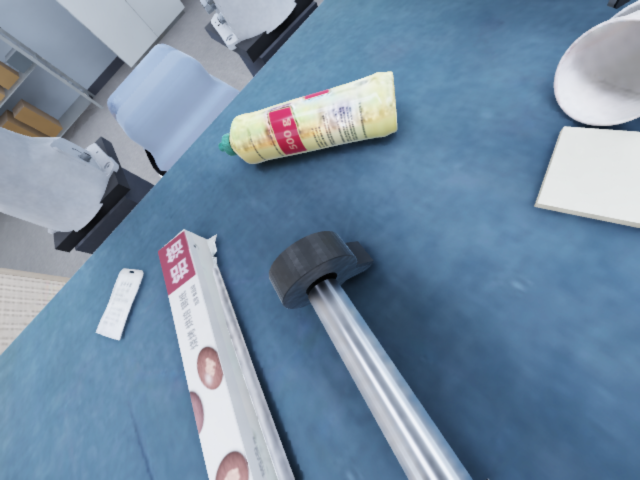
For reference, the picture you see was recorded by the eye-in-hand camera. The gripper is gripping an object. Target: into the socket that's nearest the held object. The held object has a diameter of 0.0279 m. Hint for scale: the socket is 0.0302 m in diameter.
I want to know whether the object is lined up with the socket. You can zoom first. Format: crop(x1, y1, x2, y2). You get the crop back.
crop(270, 230, 450, 410)
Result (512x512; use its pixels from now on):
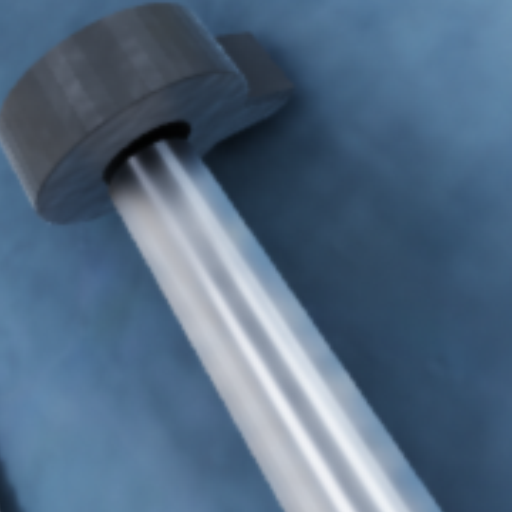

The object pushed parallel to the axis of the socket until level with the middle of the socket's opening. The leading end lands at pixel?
(144, 159)

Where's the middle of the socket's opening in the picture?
(147, 153)

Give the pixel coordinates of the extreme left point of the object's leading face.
(110, 196)

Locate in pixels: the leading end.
(150, 170)

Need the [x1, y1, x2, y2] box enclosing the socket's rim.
[102, 120, 191, 184]

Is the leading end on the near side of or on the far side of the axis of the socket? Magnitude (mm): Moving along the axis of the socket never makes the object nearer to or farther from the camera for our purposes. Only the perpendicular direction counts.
Hard to tell from this view: somewhere between 1 mm to the near side and 9 mm to the far side. I'd look again from closer, or from another side.

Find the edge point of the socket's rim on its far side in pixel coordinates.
(156, 167)

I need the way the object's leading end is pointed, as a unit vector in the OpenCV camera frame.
[-0.47, -0.65, 0.60]

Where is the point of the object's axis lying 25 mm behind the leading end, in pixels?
(194, 241)

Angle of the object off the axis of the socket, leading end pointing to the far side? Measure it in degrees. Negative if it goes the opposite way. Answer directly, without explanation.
8

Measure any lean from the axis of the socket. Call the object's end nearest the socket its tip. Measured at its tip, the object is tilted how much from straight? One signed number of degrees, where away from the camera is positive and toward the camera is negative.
+8°

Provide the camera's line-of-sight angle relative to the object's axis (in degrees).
63

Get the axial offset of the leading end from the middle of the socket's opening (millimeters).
4

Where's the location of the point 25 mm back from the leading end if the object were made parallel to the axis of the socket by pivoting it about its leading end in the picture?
(197, 244)

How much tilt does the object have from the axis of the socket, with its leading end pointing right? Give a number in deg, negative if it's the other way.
0

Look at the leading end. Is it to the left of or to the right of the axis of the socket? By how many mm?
2 mm left

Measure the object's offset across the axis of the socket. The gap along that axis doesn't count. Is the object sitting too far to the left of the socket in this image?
Yes
